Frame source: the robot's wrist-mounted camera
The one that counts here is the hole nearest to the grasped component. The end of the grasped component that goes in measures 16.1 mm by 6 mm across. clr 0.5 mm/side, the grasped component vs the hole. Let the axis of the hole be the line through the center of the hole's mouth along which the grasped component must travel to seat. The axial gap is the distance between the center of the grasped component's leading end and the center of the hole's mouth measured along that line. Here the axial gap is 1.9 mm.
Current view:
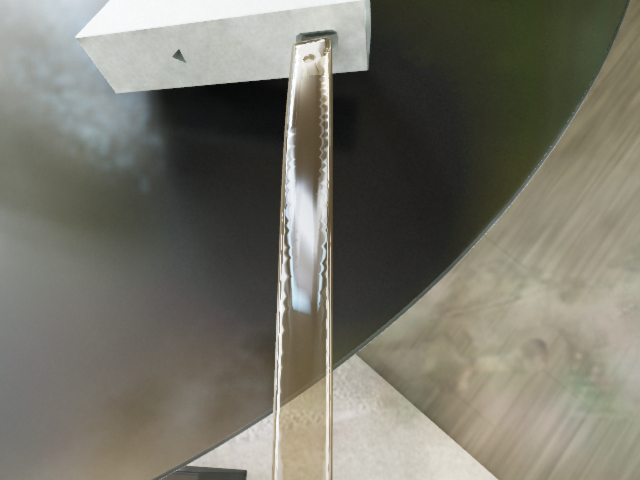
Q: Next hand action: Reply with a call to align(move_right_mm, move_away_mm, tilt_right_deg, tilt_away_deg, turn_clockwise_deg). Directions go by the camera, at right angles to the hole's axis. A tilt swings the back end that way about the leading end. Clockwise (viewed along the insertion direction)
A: align(1.6, -0.9, -7, -2, 2)
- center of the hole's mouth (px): (317, 40)
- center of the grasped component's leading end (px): (312, 44)
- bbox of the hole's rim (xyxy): [295, 29, 338, 51]
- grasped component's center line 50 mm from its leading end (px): (309, 137)
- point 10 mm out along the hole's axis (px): (313, 54)
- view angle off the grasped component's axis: 31.8 degrees
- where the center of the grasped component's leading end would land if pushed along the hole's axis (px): (312, 41)
